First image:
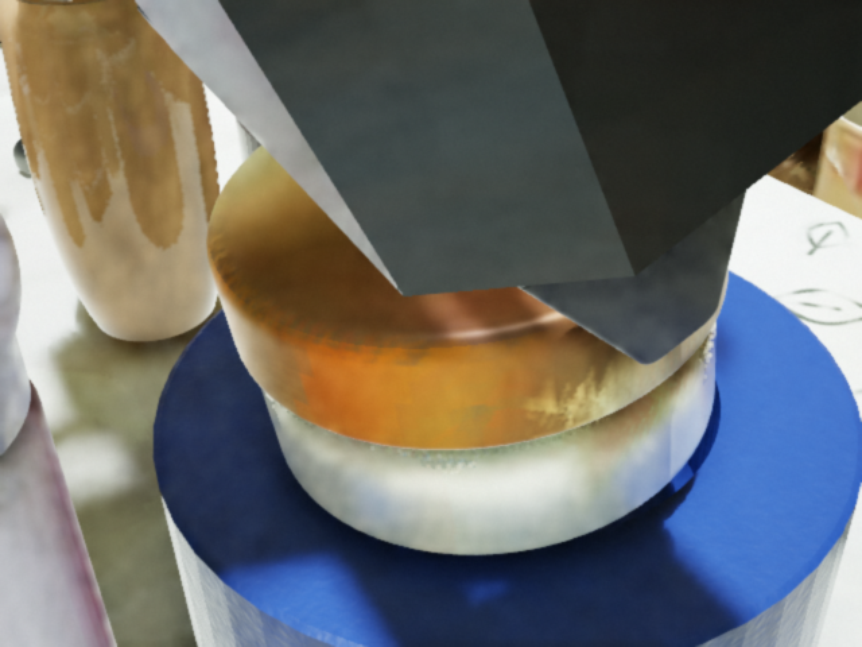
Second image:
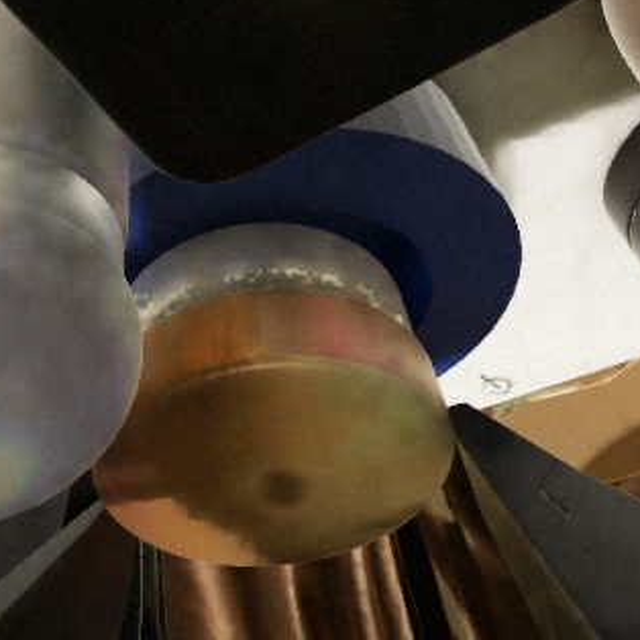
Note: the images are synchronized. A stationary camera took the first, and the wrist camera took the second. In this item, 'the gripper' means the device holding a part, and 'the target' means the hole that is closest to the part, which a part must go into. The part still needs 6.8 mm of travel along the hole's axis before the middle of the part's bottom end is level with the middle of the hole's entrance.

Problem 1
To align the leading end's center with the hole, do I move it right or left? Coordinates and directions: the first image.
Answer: Right
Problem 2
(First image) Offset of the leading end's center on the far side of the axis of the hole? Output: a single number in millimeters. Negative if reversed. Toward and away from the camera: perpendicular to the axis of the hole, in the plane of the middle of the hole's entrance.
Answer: -9.0
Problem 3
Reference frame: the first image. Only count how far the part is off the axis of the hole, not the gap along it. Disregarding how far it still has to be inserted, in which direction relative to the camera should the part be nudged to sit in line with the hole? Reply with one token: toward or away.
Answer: away
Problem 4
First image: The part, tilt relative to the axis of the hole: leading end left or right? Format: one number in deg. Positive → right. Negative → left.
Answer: 6
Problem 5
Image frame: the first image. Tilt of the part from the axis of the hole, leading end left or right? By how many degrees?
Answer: 6° right
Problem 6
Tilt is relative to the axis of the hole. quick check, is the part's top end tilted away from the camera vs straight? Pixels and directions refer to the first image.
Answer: no
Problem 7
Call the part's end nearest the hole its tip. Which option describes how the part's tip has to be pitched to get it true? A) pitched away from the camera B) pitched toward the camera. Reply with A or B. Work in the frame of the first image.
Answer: B
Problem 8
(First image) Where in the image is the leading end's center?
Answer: [491, 386]
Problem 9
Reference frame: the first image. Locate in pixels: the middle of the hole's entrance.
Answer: [501, 385]
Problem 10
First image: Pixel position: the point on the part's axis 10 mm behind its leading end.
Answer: [484, 338]
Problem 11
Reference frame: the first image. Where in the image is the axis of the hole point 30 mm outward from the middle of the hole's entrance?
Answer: [502, 230]
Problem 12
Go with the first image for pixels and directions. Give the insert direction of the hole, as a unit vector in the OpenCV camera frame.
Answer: [0.03, 0.82, 0.58]
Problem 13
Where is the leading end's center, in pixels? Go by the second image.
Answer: [260, 332]
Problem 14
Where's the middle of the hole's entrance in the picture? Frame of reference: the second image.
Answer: [290, 314]
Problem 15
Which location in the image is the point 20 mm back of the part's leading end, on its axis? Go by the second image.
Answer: [267, 400]
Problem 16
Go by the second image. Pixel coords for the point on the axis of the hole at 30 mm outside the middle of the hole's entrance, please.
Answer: [311, 424]
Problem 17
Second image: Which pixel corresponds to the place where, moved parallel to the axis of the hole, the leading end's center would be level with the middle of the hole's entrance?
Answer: [256, 309]
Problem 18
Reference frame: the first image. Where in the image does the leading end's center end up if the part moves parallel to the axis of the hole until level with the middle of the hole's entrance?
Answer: [491, 419]
